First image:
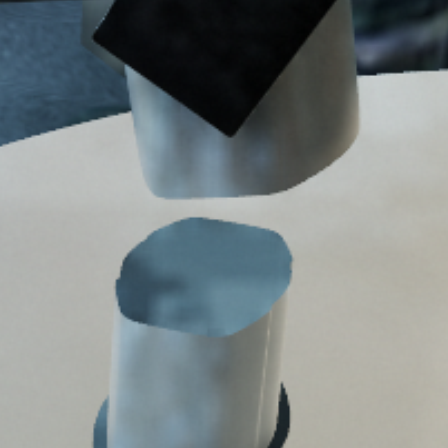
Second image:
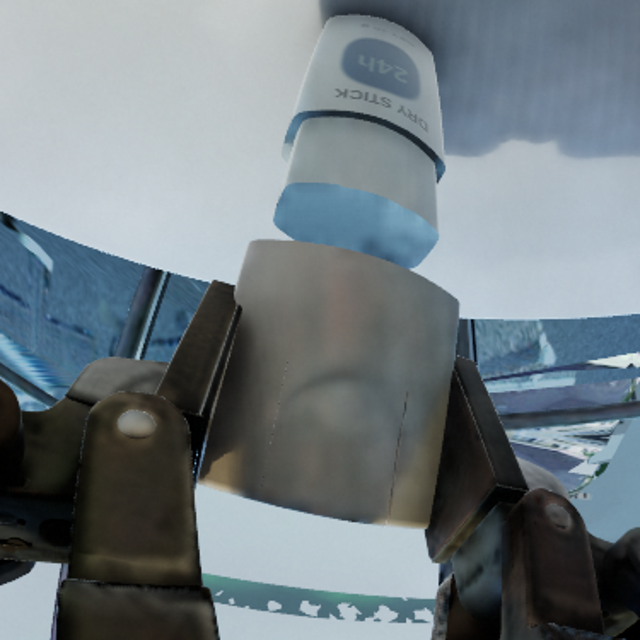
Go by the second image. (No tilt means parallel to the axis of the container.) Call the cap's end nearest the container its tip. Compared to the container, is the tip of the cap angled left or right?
Right.
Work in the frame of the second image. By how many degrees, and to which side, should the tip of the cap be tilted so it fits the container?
4.6° to the left
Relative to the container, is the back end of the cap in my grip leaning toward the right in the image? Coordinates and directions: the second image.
No
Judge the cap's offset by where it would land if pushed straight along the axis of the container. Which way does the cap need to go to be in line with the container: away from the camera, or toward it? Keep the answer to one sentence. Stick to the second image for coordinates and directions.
It needs to go away from the camera.
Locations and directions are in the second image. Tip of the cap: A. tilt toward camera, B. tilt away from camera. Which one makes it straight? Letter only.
B
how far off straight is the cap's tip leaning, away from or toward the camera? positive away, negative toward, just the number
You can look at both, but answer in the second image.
-11.3°
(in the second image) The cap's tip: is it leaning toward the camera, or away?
toward
